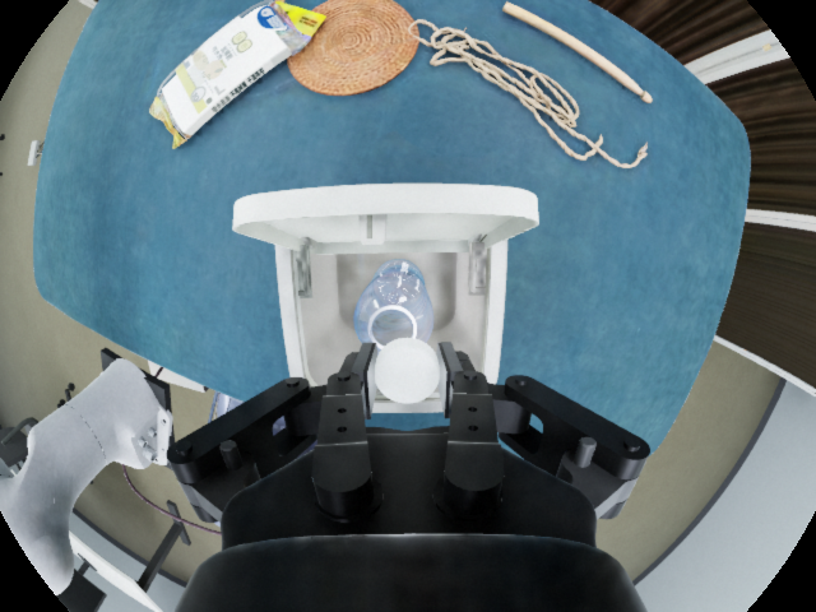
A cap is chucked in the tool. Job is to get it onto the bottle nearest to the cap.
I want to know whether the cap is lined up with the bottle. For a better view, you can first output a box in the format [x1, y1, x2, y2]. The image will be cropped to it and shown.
[320, 260, 490, 430]
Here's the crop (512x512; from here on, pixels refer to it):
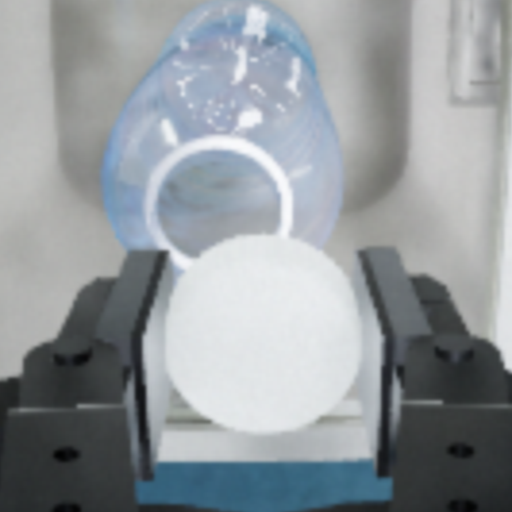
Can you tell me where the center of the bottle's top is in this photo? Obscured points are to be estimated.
(218, 209)
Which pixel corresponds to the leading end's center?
(263, 322)
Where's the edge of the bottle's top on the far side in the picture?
(216, 280)
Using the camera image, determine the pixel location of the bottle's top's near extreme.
(221, 135)
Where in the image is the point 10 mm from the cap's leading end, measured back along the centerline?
(263, 350)
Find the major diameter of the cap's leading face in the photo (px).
191 px
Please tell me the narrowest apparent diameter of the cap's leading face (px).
170 px
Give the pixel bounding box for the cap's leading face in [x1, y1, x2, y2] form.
[167, 233, 358, 403]
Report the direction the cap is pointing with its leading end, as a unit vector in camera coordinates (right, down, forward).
[-0.01, -0.26, 0.96]
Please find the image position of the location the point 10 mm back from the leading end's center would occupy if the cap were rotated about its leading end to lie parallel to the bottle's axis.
(263, 350)
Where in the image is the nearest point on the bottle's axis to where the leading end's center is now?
(209, 288)
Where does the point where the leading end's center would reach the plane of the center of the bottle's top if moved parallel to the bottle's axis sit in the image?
(261, 238)
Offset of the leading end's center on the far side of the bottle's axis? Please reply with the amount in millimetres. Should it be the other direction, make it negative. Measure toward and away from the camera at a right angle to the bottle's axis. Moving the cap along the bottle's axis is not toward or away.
+6
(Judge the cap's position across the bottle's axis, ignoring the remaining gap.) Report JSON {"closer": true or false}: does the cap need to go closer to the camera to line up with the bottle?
{"closer": true}
